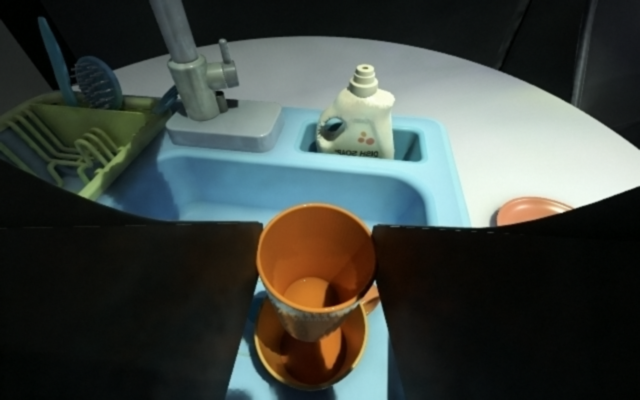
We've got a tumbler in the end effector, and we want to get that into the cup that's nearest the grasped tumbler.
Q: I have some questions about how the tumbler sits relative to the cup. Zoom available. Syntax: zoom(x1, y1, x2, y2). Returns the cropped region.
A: zoom(170, 160, 410, 400)
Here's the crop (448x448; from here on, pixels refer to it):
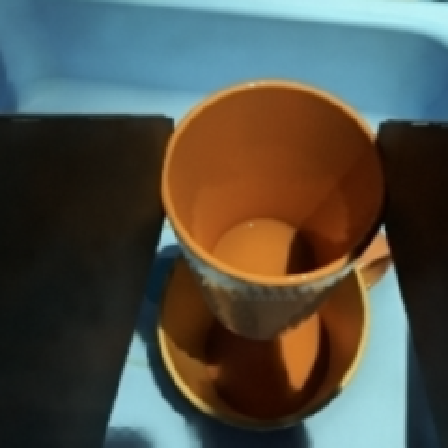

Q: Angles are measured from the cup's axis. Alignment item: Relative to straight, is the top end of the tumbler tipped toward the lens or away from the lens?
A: The top end is tipped 2° toward the lens.

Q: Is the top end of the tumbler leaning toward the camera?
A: Yes

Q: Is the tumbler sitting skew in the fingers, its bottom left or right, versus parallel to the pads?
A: left

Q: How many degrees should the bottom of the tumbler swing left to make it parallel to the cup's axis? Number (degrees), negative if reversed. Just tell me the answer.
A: -5

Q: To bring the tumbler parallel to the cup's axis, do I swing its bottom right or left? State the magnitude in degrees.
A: right, 5°

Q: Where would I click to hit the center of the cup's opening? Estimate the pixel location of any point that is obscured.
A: (263, 303)

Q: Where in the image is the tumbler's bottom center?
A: (263, 276)

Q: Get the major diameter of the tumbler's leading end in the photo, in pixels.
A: 122 px

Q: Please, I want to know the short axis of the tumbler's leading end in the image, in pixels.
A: 120 px

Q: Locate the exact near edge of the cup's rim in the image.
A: (274, 420)

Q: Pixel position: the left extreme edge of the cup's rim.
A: (162, 316)

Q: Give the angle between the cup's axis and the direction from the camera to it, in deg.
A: 19°

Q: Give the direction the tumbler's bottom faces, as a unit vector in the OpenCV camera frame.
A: [-0.07, 0.65, 0.76]

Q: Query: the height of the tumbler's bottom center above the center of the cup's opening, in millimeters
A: 18.2 mm

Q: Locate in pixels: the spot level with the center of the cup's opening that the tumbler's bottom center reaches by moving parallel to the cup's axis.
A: (265, 302)

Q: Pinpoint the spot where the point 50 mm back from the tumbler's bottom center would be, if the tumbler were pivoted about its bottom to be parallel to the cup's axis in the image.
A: (253, 168)
